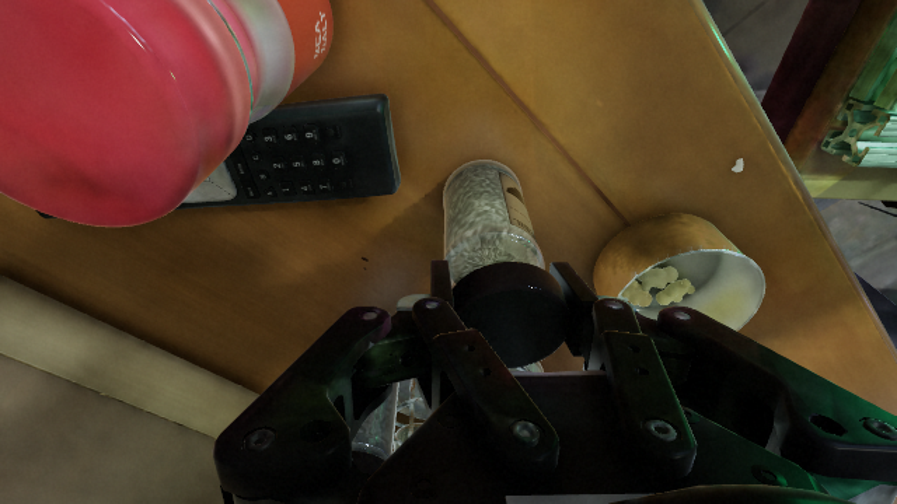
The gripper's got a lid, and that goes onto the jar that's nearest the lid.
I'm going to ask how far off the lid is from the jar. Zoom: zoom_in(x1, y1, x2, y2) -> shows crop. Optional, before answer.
zoom_in(410, 170, 600, 360)
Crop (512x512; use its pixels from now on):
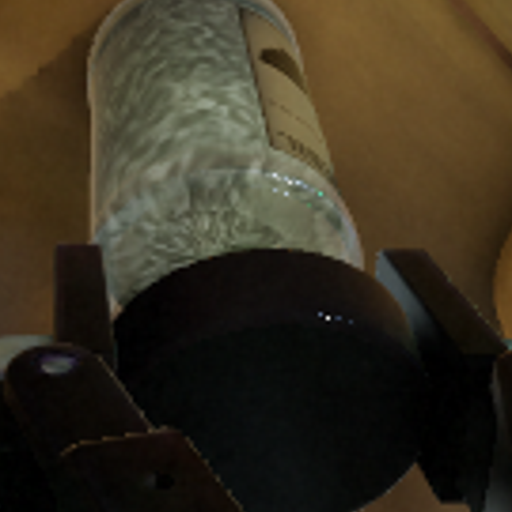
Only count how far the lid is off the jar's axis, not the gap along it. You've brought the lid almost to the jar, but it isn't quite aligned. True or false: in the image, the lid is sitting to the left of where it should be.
False
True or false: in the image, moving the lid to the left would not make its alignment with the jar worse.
True
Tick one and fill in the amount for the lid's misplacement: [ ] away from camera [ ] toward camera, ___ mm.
Toward camera, 3 mm
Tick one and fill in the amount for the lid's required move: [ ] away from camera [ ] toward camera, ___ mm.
Away from camera, 3 mm
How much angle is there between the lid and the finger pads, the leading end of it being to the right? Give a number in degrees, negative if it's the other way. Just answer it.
0
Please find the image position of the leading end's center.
[253, 368]
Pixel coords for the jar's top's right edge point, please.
[364, 266]
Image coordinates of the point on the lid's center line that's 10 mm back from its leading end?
[263, 421]
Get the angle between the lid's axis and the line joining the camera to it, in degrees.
46
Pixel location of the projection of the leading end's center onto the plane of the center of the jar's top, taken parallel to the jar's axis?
[237, 273]
